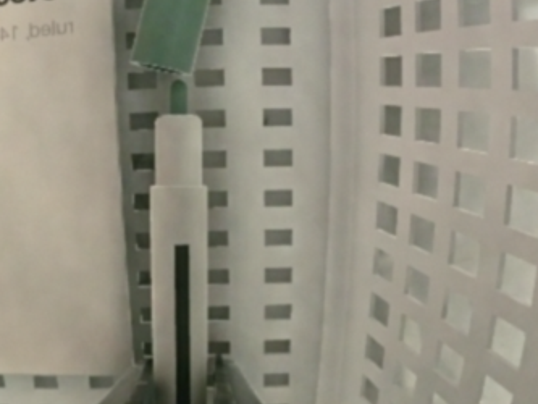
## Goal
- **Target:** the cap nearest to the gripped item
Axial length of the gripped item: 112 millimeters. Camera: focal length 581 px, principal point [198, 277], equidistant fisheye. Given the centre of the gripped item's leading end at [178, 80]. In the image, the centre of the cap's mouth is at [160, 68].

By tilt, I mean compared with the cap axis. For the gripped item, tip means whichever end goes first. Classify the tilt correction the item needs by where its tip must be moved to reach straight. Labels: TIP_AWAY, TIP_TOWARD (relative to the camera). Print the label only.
TIP_TOWARD

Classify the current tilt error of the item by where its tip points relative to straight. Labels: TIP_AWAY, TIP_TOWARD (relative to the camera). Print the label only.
TIP_AWAY

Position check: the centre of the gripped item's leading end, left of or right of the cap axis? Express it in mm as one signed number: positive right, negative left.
4

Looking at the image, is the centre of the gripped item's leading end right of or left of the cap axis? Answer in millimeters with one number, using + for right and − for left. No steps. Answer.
4

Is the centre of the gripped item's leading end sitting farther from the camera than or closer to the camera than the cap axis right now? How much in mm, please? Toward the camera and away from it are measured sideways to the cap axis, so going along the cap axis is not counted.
Hard to tell from this view: probably between 13 mm closer and 7 mm farther. I'd look again from closer, or from another side.

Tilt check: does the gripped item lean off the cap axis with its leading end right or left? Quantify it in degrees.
13° left

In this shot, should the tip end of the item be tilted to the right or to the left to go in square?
It should be tilted to the right.
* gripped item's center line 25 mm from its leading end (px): [178, 195]
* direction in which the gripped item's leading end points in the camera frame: [0.00, -0.98, -0.19]
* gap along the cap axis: 2 mm
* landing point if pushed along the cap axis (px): [180, 72]
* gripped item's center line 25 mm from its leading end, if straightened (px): [153, 191]
